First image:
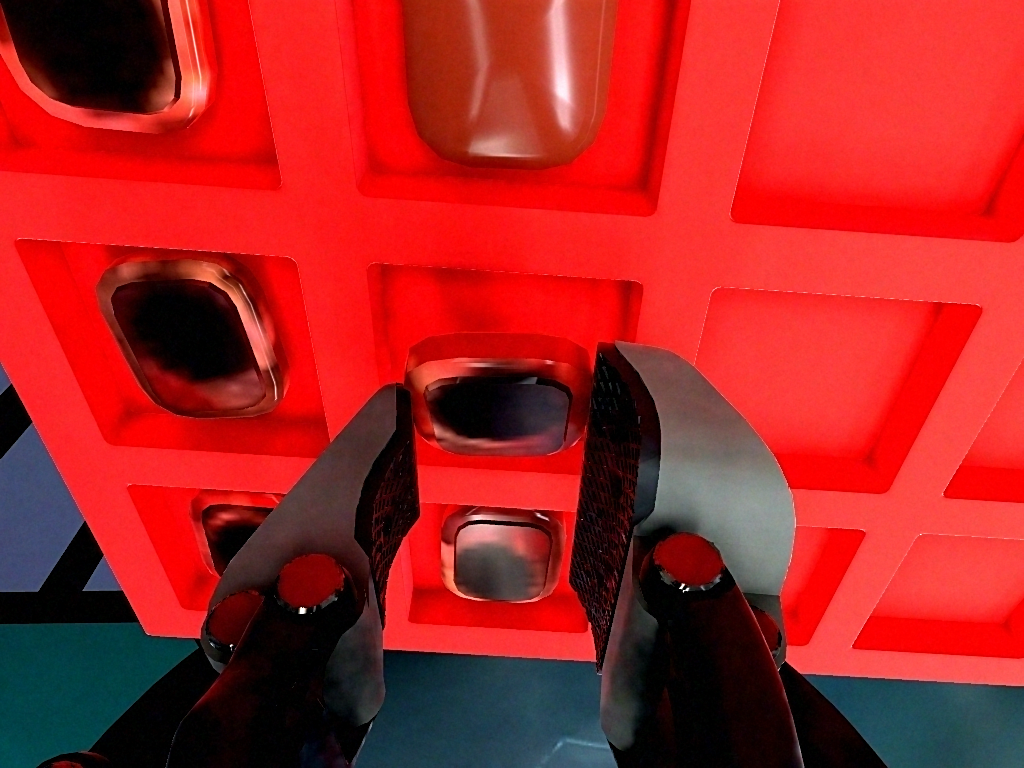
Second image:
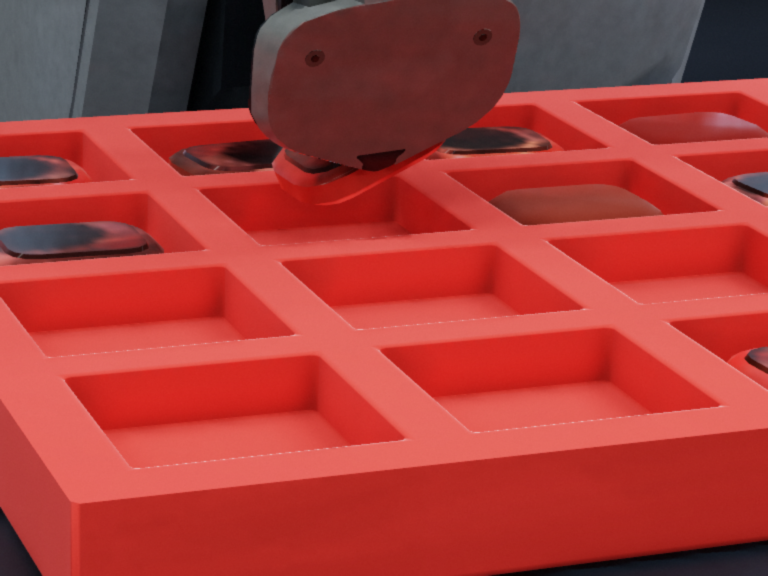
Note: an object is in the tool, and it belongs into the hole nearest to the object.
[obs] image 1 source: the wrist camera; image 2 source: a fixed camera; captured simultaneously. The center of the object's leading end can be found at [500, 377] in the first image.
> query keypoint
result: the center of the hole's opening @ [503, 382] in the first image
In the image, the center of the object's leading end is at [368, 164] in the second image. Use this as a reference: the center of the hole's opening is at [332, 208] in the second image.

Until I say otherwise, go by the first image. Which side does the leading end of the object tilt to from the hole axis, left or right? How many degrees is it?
2 deg left
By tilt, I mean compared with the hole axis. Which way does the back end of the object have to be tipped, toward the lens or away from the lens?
Toward the lens
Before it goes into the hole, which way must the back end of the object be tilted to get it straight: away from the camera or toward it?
The back end must be tilted 24° toward the camera.
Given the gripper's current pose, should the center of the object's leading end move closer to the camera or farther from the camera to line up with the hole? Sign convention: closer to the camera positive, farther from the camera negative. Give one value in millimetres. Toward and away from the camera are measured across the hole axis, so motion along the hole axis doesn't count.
-8.8
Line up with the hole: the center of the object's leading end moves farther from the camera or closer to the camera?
farther
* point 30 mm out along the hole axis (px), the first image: [497, 489]
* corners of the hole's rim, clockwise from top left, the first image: [365, 263], [649, 276], [612, 477], [386, 467]
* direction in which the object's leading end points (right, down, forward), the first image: [0.01, -0.89, 0.46]
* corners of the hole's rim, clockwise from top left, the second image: [191, 187], [396, 174], [479, 229], [262, 244]
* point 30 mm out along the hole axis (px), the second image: [335, 82]
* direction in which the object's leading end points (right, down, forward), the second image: [0.35, 0.84, 0.43]
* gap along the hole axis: 9.8 mm
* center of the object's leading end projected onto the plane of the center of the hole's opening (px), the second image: [367, 205]
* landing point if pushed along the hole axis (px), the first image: [502, 347]
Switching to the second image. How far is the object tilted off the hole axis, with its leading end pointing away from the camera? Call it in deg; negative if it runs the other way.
+11
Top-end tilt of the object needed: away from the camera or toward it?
The top end needs tilting 11° away from the camera.
